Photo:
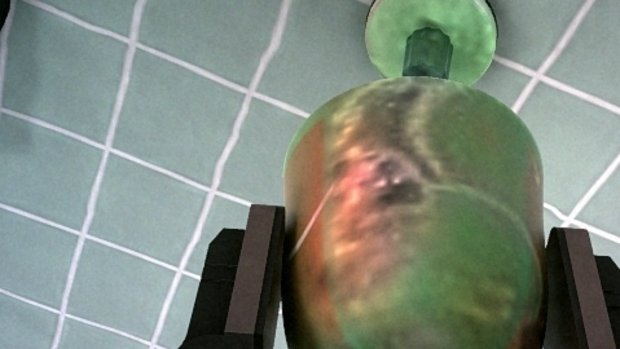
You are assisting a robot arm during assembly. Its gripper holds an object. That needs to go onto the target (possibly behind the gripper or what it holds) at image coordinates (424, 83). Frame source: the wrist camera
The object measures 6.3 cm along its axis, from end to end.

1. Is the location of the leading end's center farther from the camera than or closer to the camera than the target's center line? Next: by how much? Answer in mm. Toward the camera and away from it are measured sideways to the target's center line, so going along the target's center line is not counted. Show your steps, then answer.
Leading end at (413, 181), target at (424, 83)
Gap along the axis ≈ 46.6 mm
Pushed straight on, it lands at (427, 73)
Its miss has a component of 10.9 px closer to the camera
Scale that way ≈ 3.09 px/mm
Offset = 10.9 / 3.09 = 3.5 mm
Answer: 3.5 mm closer
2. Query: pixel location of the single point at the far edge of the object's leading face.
(400, 269)
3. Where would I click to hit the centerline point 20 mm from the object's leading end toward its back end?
(413, 241)
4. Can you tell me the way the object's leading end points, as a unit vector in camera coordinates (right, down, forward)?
[0.00, -0.68, 0.73]
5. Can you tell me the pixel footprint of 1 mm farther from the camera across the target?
3.1
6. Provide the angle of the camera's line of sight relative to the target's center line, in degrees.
33
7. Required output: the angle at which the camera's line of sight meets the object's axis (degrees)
41
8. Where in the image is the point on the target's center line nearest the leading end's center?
(409, 192)
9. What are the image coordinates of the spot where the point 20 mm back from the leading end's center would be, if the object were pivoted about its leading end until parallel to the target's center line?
(405, 238)
